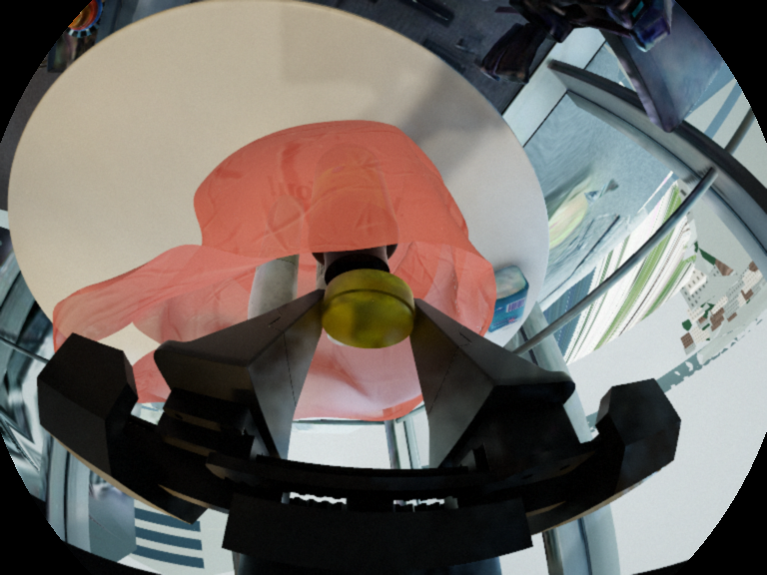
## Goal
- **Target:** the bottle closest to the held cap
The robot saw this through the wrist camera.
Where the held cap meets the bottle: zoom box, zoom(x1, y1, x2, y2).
zoom(310, 200, 450, 340)
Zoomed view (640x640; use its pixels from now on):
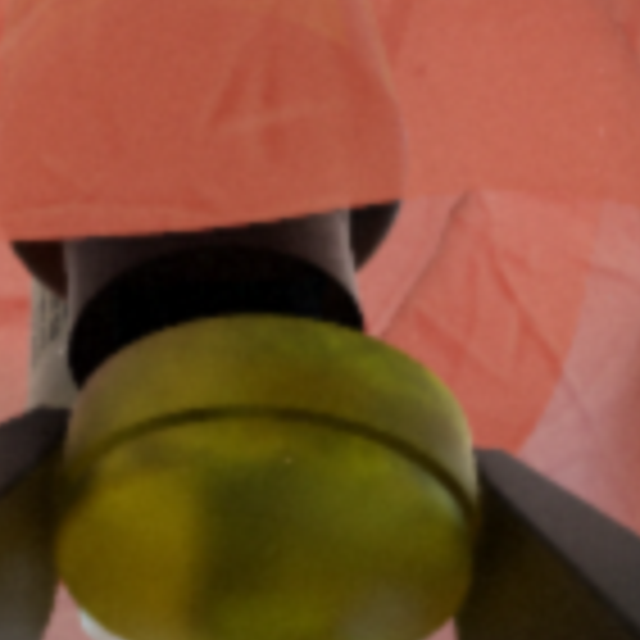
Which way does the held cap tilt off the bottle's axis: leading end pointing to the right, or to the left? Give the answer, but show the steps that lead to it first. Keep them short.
Leading end at (269, 455)
10 mm back along its center line: (263, 540)
If it were straight, that would be at (281, 541)
The difference has a component of 17.1 px to the left
At about 10.72 px/mm, that's 17.1 / 10.72 = 1.6 mm
Its back end leans asin(1.6 / 10) = 9° that way, so its leading end points to the right
So: Right
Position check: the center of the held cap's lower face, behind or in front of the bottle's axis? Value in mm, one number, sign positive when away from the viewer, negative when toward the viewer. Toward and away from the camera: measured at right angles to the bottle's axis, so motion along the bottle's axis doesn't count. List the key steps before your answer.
Leading end at (269, 455), bottle at (217, 353)
Gap along the axis ≈ 13.3 mm
Pushed straight on, it lands at (255, 353)
Its miss has a component of 4.6 px away from the viewer
Scale that way ≈ 6.28 px/mm
Offset = 4.6 / 6.28 = 0.7 mm
So: +0.7
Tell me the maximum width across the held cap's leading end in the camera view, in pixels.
402 px
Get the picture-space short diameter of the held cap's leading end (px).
249 px
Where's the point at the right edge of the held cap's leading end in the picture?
(471, 455)
